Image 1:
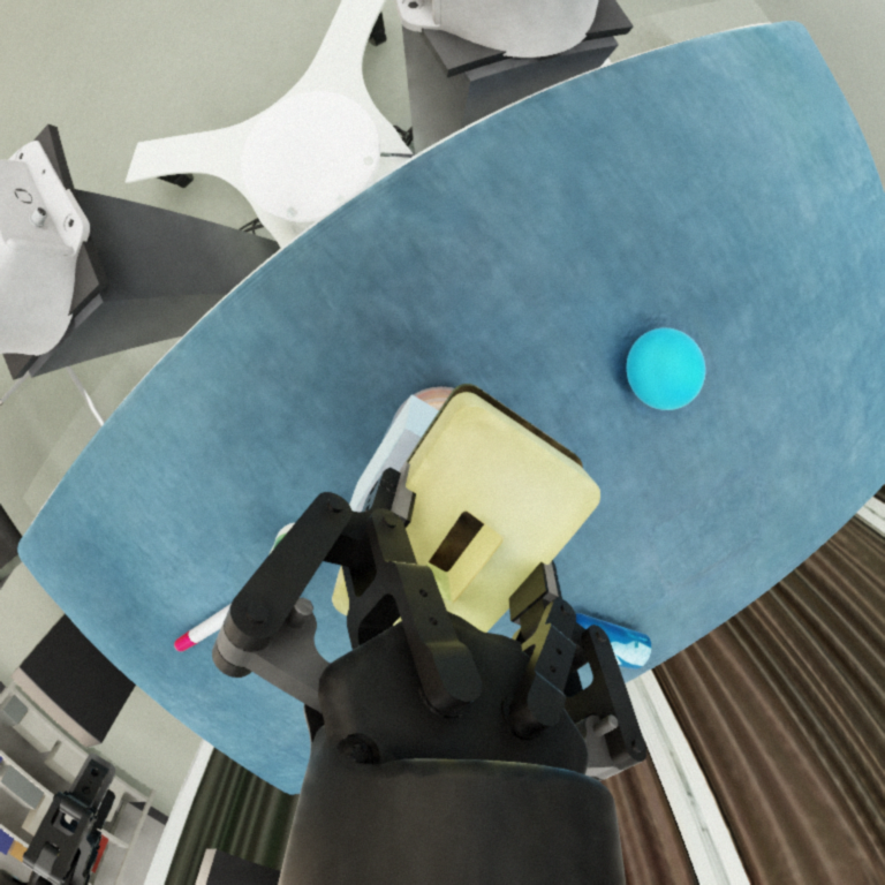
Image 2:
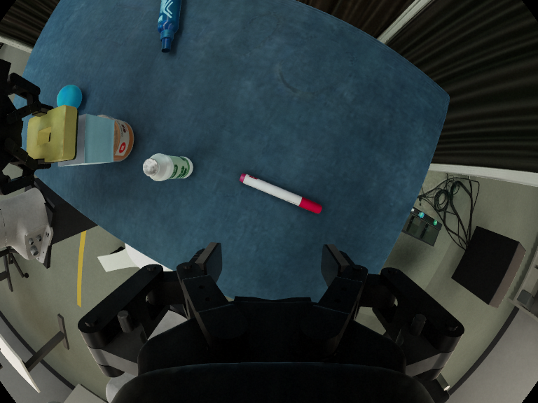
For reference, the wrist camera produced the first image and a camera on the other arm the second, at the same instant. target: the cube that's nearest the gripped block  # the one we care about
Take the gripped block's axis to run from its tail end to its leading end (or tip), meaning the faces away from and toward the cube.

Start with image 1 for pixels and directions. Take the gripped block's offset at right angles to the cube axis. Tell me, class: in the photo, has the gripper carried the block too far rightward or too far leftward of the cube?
It has carried it too far rightward.
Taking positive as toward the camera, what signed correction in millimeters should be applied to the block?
-10.1 mm
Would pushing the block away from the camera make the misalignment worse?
No
